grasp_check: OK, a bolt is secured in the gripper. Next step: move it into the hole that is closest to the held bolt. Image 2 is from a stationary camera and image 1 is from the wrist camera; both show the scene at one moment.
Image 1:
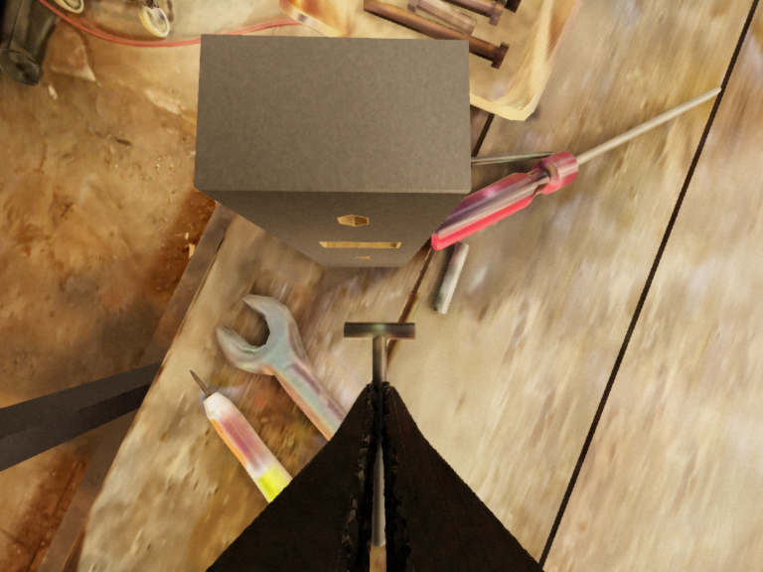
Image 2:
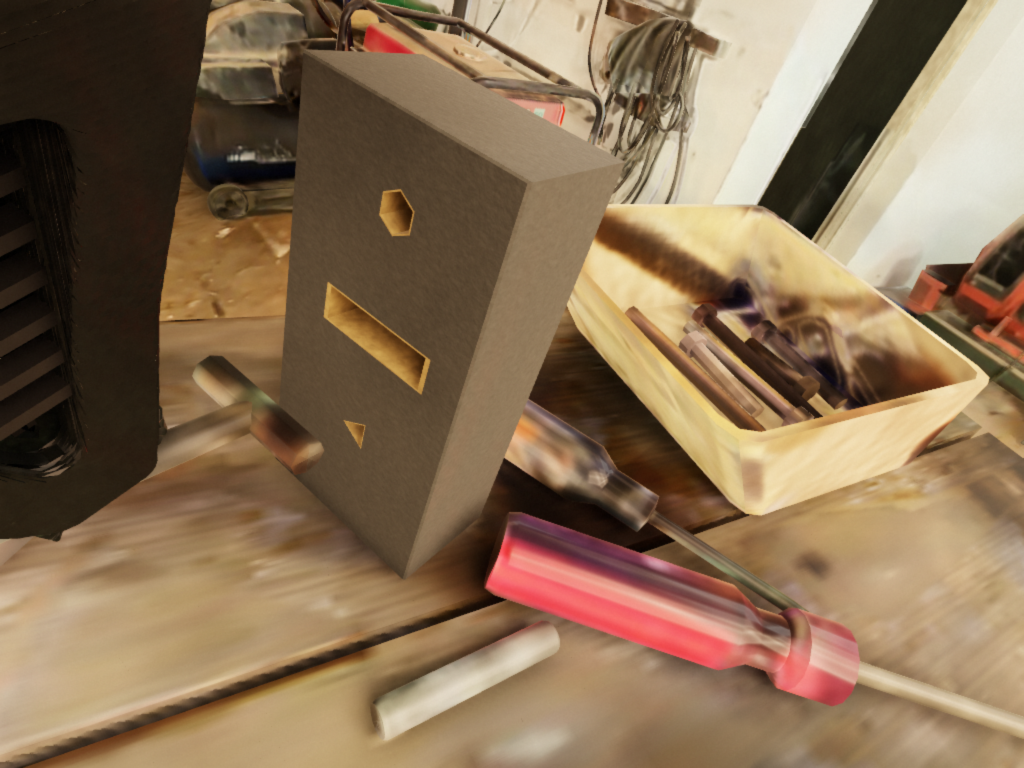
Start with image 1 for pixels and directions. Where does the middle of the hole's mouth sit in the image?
(360, 245)
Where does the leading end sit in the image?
(379, 322)
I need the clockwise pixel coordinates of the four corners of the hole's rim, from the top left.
(321, 242), (398, 242), (396, 247), (326, 247)
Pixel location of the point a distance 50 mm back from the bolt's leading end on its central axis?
(379, 453)
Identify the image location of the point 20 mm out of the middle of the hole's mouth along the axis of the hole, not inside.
(360, 292)
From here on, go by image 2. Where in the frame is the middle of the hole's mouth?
(373, 337)
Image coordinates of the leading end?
(273, 405)
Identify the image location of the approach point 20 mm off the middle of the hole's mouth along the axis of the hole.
(299, 367)
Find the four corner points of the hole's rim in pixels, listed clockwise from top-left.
(331, 286), (425, 358), (417, 390), (327, 318)
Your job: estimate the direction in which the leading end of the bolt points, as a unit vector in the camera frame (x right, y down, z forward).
[0.58, -0.34, 0.74]
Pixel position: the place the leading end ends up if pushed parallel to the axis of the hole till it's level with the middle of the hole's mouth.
(400, 348)
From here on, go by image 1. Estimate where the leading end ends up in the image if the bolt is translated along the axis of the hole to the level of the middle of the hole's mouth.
(380, 243)
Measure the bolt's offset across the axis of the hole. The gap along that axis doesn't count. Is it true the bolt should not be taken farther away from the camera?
No
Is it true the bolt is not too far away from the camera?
Yes
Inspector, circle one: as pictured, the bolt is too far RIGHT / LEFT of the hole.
Right
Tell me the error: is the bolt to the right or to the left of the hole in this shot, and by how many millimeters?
To the right, 8 millimeters
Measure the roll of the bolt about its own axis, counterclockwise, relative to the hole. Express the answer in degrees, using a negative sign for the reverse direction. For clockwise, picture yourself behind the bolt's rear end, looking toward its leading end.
1
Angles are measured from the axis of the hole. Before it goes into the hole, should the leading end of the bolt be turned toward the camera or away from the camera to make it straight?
toward
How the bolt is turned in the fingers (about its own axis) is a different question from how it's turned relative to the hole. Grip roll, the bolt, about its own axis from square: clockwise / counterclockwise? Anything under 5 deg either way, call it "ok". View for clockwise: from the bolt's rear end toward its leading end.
ok
